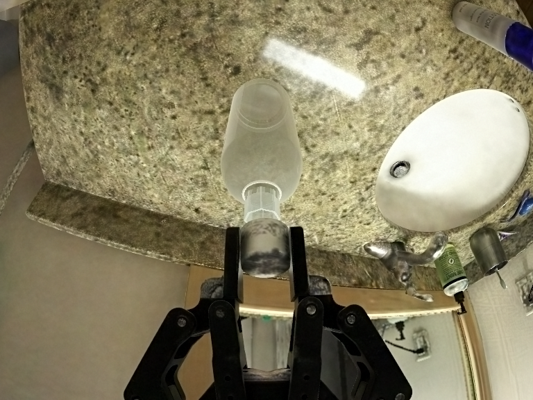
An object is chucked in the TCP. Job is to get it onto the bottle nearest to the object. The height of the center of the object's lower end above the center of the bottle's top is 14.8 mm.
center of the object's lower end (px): (264, 234)
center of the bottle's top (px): (262, 220)
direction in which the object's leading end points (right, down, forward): [-0.02, -0.70, 0.72]
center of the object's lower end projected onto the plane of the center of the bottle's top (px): (264, 214)
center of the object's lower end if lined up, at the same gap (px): (262, 239)
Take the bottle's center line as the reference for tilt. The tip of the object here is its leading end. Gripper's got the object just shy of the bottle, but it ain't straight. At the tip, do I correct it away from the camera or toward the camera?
Toward
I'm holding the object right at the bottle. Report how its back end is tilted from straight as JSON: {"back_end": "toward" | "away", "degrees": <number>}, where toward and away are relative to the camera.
{"back_end": "toward", "degrees": 4}
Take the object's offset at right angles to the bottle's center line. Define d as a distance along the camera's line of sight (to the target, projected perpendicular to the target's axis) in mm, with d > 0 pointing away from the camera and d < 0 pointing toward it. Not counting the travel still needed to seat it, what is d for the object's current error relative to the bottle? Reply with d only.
-6.0
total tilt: 4°
